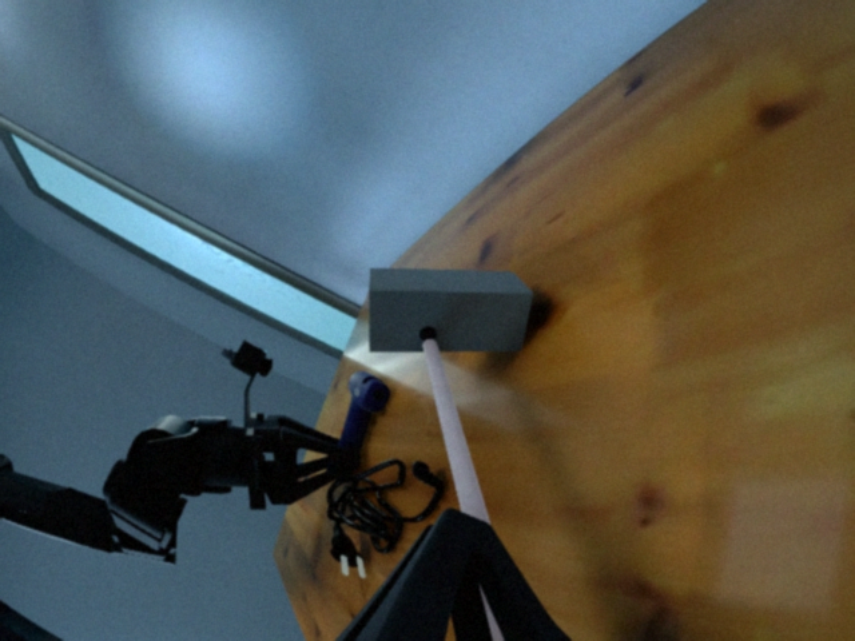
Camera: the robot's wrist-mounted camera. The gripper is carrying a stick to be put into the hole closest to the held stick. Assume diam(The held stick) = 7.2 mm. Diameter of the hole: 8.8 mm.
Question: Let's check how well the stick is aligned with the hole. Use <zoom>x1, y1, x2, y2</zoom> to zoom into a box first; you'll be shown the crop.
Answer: <zoom>370, 280, 510, 420</zoom>
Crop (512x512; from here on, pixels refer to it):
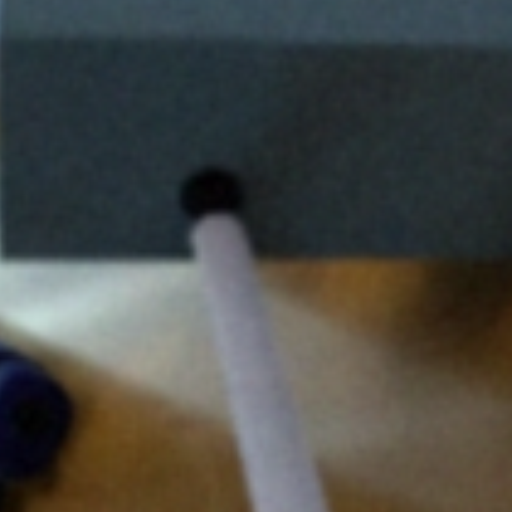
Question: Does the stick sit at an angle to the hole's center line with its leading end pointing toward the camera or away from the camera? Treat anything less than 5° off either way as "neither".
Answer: neither
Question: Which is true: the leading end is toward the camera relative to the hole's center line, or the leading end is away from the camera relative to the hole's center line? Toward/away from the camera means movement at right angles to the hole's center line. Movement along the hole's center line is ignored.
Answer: Away
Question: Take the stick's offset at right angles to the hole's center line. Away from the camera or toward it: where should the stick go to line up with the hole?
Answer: Toward it
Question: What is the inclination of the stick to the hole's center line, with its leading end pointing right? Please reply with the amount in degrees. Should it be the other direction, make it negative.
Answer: 0
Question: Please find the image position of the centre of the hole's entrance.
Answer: (211, 196)
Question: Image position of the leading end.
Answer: (217, 234)
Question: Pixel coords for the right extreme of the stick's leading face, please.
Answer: (242, 228)
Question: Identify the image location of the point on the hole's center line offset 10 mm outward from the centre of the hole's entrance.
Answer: (220, 233)
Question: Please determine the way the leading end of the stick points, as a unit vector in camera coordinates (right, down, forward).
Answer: [-0.13, -0.44, 0.89]
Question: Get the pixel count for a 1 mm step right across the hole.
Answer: 7.3
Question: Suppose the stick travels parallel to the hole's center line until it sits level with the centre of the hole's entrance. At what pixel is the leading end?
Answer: (216, 231)
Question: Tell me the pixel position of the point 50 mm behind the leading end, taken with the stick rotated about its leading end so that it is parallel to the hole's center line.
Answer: (277, 469)
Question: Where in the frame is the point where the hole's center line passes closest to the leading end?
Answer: (212, 200)
